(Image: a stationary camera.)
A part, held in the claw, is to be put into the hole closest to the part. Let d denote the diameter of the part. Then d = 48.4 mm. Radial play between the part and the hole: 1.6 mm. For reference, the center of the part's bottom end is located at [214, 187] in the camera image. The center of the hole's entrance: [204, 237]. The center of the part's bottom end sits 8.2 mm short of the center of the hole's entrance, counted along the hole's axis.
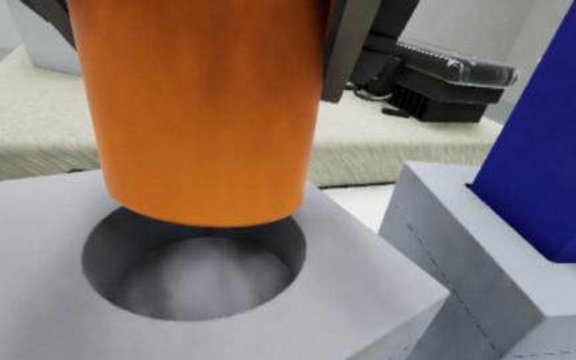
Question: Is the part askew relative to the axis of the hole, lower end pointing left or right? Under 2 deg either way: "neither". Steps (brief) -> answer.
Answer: Lower end at [214, 187]
30 mm back along its center line: [212, 50]
If it were straight, that would be at [204, 50]
The difference has a component of 9.3 px right
At about 5.14 px/mm, that's 9.3 / 5.14 = 1.8 mm
Its upper end leans asin(1.8 / 30) = 3° that way, so its lower end points left
So: Left

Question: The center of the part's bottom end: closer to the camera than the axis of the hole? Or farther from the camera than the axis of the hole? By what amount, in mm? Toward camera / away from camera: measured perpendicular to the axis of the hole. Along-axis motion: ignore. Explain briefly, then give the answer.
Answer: Lower end at [214, 187], hole at [204, 237]
Gap along the axis ≈ 8.2 mm
Pushed straight in, it lands at [215, 213]
Its miss has a component of 23.9 px farther from the camera
Scale that way ≈ 2.15 px/mm
Offset = 23.9 / 2.15 = 11.1 mm
So: 11.1 mm farther

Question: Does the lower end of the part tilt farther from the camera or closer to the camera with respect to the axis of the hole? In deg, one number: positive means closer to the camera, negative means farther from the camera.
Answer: 9
